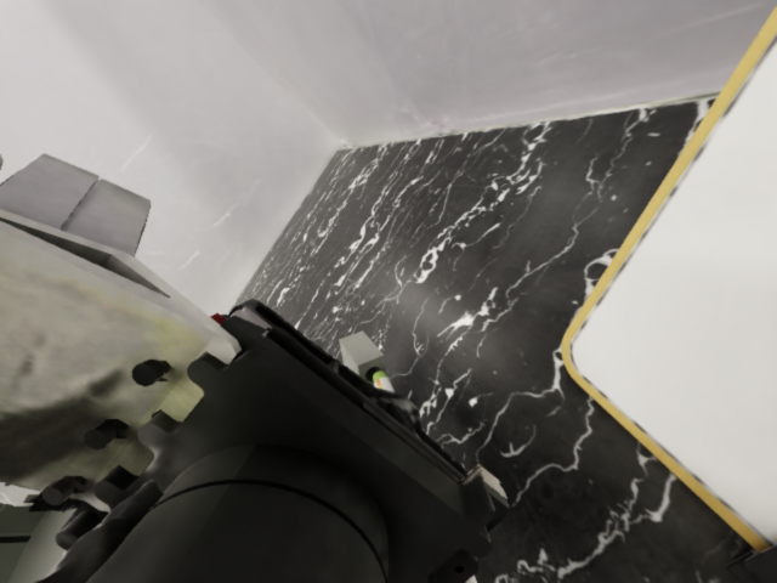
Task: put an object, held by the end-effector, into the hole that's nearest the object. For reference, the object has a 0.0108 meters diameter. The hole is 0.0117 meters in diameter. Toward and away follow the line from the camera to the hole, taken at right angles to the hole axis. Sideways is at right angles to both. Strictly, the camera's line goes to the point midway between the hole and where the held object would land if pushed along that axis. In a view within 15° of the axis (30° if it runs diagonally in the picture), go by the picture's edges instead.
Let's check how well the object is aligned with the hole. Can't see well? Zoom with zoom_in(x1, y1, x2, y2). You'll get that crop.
zoom_in(300, 300, 430, 430)
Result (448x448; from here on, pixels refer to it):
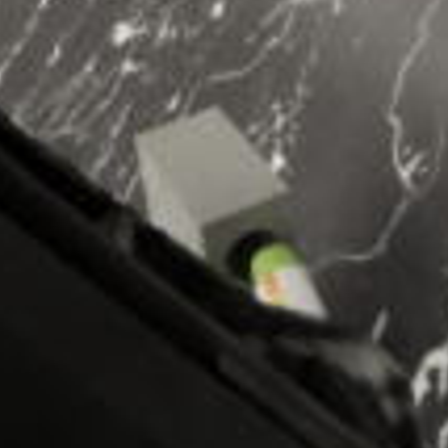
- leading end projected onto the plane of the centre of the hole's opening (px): (264, 251)
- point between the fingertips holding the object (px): (294, 347)
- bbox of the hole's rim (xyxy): [225, 229, 278, 280]

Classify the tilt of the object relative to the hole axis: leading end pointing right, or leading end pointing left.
right
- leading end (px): (272, 261)
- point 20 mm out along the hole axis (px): (300, 318)
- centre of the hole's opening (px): (252, 255)
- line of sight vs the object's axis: 46°
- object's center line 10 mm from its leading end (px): (287, 297)

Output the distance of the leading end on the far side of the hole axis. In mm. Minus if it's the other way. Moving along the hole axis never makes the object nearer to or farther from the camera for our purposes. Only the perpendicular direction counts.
1.6

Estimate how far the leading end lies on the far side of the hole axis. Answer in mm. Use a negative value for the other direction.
1.6
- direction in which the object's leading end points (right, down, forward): [-0.31, -0.44, 0.84]
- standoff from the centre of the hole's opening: 3.2 mm
